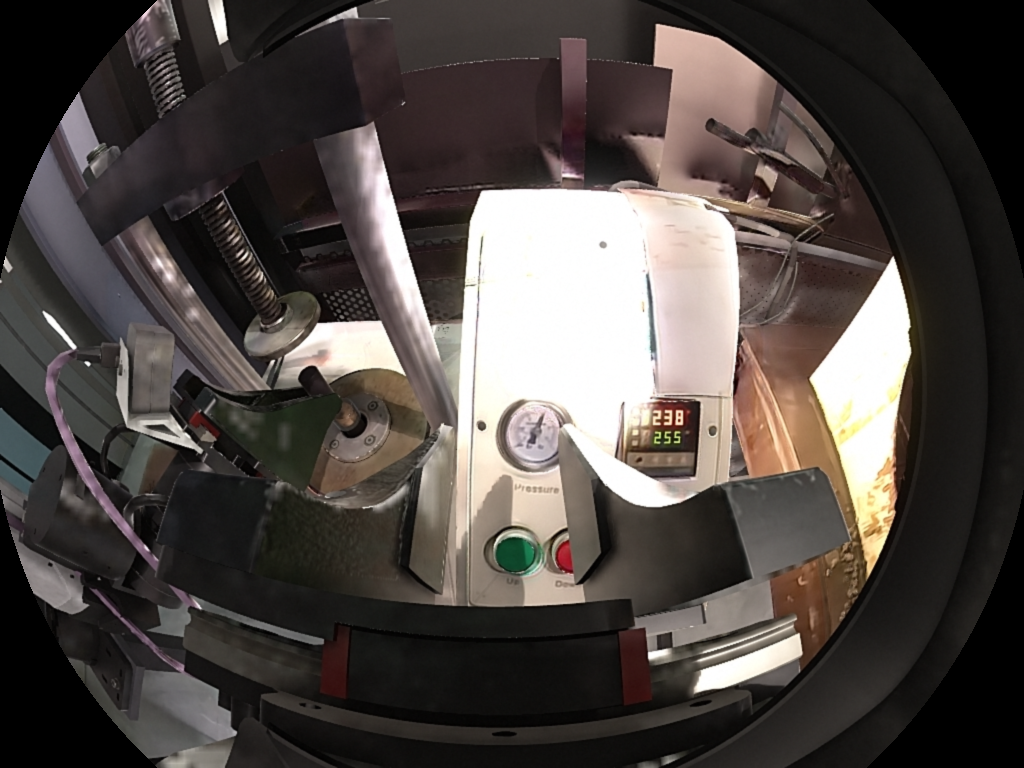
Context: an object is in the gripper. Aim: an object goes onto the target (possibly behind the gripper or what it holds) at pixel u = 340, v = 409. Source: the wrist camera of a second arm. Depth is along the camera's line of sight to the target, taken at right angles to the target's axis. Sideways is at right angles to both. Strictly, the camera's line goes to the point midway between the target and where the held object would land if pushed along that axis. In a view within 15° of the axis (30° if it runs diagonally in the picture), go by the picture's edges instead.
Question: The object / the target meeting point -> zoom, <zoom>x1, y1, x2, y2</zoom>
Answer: <zoom>270, 360, 370, 460</zoom>
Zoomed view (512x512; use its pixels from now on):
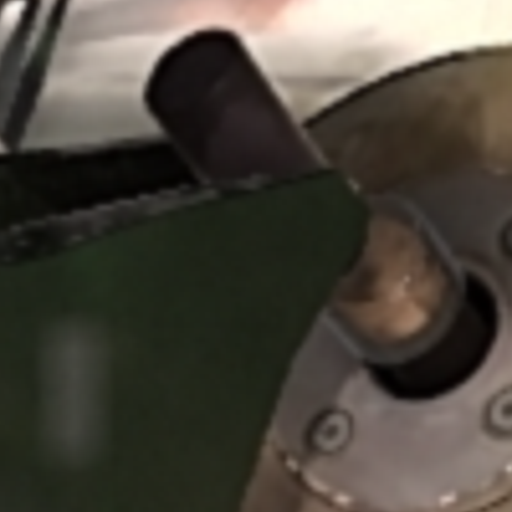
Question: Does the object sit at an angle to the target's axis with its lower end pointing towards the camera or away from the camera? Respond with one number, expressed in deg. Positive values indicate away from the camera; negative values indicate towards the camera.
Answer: -6
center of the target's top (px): [360, 251]
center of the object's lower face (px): [324, 250]
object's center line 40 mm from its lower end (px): [205, 90]
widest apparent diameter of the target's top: 141 px
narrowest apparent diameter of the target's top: 104 px
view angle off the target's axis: 43°
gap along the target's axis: 5.5 mm
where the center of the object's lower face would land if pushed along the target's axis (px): [338, 268]
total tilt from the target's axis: 6°
